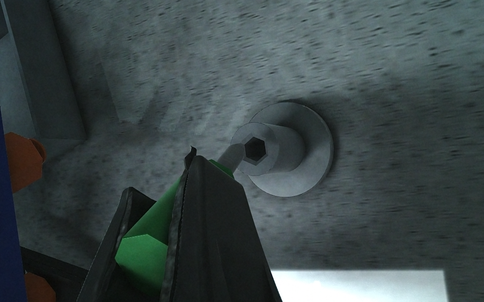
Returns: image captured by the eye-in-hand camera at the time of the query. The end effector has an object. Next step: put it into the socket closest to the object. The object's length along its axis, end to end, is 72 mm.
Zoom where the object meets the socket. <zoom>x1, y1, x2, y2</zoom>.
<zoom>190, 90, 290, 190</zoom>
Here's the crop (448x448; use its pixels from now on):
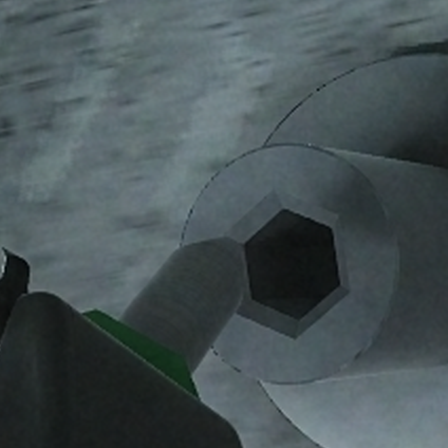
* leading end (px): (225,252)
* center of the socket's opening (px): (284,264)
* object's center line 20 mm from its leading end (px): (152,350)
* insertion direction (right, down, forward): [0.44, 0.01, 0.90]
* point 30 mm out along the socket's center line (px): (118,260)
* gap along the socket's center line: 12 mm
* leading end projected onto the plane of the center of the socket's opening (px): (287,254)
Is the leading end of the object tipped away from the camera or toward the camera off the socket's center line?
away
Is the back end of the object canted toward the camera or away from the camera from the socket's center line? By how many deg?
toward, 10.1 deg
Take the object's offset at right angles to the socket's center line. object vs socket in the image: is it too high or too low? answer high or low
high
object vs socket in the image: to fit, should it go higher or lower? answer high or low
low
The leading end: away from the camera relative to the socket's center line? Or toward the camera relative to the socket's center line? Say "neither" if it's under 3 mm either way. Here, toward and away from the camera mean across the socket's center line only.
neither
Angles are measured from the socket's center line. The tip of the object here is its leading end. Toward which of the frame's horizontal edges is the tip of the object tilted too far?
Toward the top edge
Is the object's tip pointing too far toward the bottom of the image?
No
